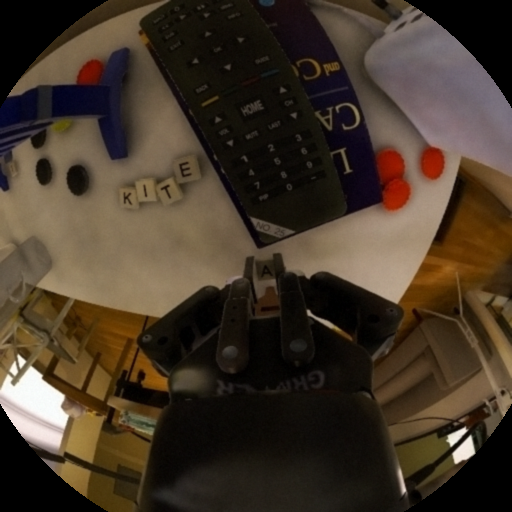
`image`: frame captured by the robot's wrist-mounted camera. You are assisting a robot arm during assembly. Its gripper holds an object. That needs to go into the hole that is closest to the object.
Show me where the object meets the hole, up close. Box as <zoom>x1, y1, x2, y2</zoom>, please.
<zoom>230, 240, 330, 340</zoom>
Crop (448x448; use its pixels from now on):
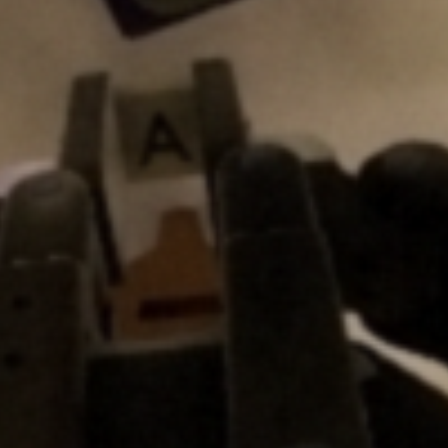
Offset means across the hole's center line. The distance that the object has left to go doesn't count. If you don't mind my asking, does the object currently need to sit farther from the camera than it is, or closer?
closer
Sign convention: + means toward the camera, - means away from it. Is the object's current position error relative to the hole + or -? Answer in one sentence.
The error is -.
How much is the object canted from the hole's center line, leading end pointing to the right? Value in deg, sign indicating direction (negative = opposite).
0.7
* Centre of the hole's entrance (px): [184, 307]
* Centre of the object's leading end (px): [167, 174]
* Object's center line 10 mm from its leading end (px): [160, 130]
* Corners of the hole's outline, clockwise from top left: [137, 301], [231, 292], [233, 312], [137, 321]
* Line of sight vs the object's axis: 56.6 degrees
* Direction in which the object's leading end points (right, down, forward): [0.15, 0.88, 0.45]
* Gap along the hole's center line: 33.7 mm
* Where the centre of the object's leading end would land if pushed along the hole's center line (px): [183, 291]
